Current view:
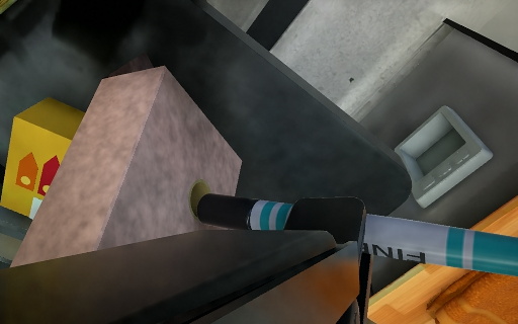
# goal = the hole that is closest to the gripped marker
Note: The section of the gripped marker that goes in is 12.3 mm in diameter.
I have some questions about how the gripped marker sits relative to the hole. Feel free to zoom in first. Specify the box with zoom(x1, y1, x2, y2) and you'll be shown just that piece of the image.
zoom(170, 140, 330, 300)
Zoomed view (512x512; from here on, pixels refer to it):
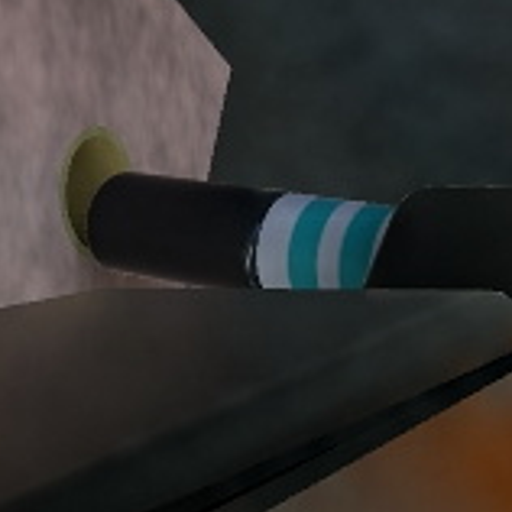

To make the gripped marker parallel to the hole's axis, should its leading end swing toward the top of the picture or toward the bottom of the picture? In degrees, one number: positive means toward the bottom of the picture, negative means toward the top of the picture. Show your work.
Leading end at (113, 220)
30 mm back along its center line: (318, 251)
If it were straight, that would be at (339, 215)
The difference has a component of 34.3 px toward the bottom of the picture
At about 9.08 px/mm, that's 34.3 / 9.08 = 3.8 mm
Its tail end leans asin(3.8 / 30) = 7° that way, so its leading end points toward the top of the picture
=> 7

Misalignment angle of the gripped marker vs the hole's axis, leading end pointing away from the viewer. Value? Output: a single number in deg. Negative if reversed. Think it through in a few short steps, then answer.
If it were straight, the gripped marker would be seen about 57° from end-on
It's seen about 48° from end-on
Its tail end leans 57 - 48 = 9° toward the viewer, so its leading end points away from the viewer
=> 9

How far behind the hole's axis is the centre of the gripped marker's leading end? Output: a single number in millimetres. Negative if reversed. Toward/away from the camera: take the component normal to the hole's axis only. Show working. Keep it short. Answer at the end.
Leading end at (113, 220), hole at (99, 193)
Gap along the axis ≈ 5.1 mm
Pushed straight in, it lands at (78, 220)
Its miss has a component of 20.3 px toward the viewer
Scale that way ≈ 4.44 px/mm
Offset = 20.3 / 4.44 = 4.6 mm
=> -4.6
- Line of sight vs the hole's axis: 57°
